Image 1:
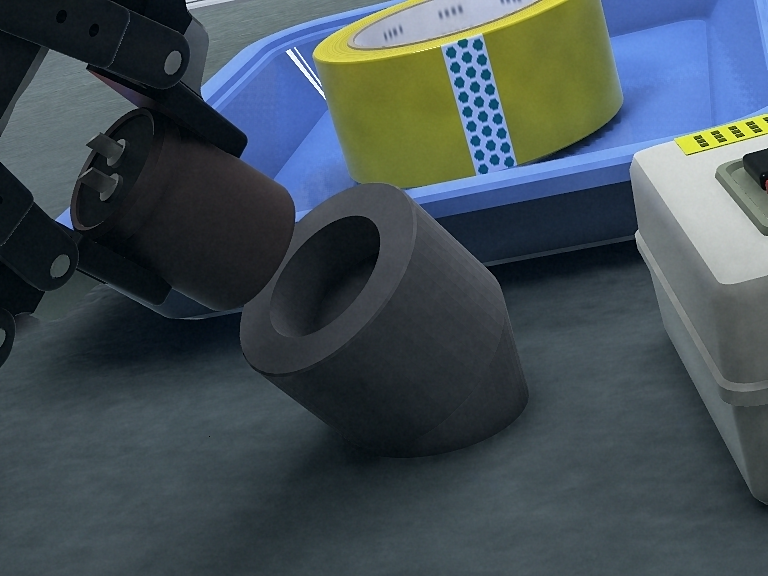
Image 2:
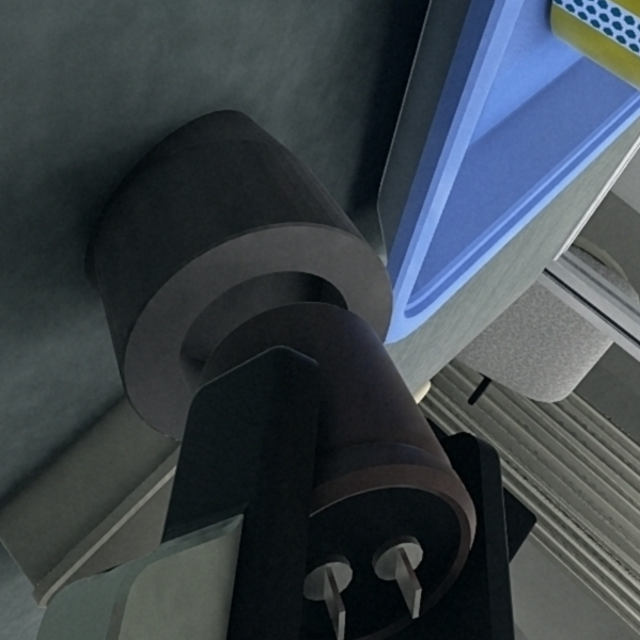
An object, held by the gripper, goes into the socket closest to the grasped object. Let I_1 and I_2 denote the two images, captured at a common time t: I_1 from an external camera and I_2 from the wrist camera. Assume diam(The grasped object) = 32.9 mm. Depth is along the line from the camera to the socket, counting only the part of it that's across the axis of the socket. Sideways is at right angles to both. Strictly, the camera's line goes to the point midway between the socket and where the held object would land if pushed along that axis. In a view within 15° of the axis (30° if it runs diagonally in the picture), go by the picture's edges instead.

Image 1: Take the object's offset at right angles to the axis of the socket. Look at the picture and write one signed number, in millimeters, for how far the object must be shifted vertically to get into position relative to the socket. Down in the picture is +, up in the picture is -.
-6.3 mm

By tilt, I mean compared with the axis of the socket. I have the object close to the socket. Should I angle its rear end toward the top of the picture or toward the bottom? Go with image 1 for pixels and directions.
Top

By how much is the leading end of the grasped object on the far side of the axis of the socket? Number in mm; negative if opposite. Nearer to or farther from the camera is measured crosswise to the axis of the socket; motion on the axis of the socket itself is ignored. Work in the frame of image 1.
3.8

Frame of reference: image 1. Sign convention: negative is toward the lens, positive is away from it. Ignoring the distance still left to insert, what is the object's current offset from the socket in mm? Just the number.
3.8
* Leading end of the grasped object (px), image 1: x=249, y=249
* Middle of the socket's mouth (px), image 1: x=323, y=275
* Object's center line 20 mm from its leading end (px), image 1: x=181, y=209
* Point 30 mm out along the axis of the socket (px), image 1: x=236, y=201
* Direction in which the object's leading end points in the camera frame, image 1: [0.71, 0.43, 0.56]
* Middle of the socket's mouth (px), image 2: x=268, y=344
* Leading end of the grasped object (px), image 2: x=292, y=380
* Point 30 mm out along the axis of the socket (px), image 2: x=325, y=460
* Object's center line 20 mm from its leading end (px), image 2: x=323, y=464
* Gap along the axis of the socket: 17.6 mm
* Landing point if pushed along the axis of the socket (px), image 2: x=261, y=317
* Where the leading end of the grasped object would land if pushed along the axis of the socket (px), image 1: x=300, y=290

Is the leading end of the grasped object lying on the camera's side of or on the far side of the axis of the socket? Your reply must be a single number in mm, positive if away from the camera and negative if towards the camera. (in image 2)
-7.3

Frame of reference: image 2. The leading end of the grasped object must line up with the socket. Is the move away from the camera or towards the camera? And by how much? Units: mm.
Away, 7.3 mm
